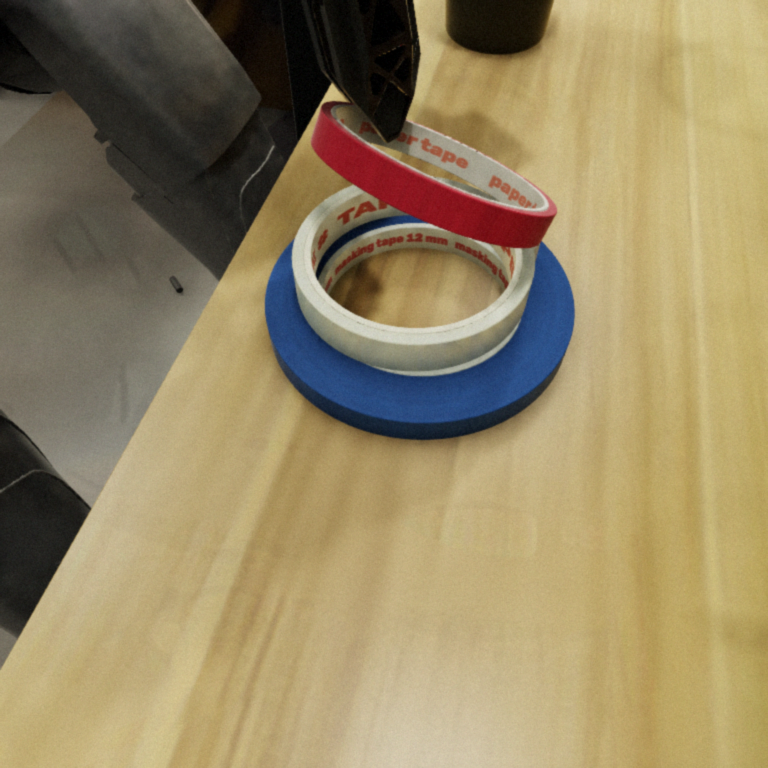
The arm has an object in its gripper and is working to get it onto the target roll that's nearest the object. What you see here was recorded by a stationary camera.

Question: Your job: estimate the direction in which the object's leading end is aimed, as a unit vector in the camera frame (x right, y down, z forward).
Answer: [-0.37, 0.78, 0.50]
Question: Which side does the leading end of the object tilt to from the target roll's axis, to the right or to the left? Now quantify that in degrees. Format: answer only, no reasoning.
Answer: 20° left
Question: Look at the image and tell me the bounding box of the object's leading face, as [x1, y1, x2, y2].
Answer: [311, 132, 540, 249]
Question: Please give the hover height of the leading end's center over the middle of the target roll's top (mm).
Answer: 23
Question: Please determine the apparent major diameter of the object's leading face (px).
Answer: 252
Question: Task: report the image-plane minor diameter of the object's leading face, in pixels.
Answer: 58
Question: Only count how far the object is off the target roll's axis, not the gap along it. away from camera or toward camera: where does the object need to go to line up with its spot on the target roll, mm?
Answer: toward camera, 6 mm
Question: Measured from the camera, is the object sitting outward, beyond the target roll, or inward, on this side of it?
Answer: Outward
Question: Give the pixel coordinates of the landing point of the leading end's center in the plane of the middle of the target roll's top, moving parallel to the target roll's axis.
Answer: (425, 238)
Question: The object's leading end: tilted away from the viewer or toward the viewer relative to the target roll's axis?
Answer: toward
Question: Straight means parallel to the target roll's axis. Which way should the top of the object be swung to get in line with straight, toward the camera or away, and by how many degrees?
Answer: Toward the camera, 23°
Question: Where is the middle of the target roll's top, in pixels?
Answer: (416, 249)
